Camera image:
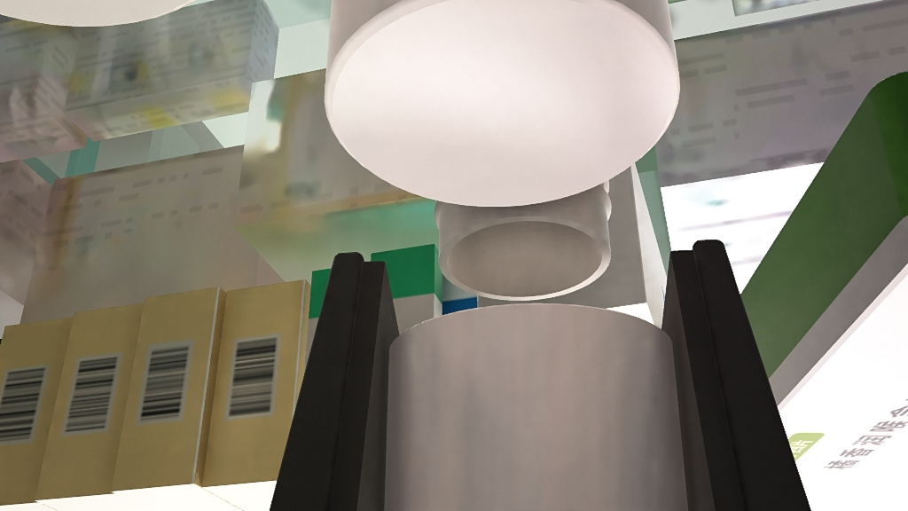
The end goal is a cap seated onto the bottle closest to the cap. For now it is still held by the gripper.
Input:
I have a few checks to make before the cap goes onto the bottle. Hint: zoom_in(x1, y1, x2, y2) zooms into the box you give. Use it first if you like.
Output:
zoom_in(310, 81, 740, 511)
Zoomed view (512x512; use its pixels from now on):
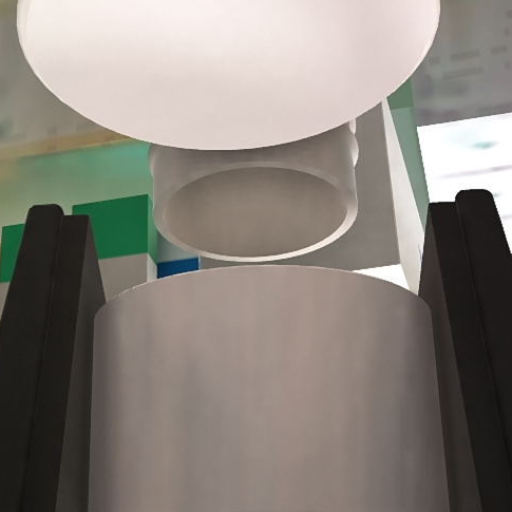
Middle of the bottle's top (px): (254, 215)
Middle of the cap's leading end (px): (260, 324)
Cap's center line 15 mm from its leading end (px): (264, 449)
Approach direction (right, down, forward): [0.00, -0.87, 0.50]
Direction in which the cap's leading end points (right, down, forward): [0.00, -0.91, 0.41]
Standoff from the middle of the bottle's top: 0.0153 m
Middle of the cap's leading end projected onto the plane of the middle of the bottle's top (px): (255, 214)
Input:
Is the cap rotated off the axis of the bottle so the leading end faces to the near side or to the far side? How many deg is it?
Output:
5° to the near side
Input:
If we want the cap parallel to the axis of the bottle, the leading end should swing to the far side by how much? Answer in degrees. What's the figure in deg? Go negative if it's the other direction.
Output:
5
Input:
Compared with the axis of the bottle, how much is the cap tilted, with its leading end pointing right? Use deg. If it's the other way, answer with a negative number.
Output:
1
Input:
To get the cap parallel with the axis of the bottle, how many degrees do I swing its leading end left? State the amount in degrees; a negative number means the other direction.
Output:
1
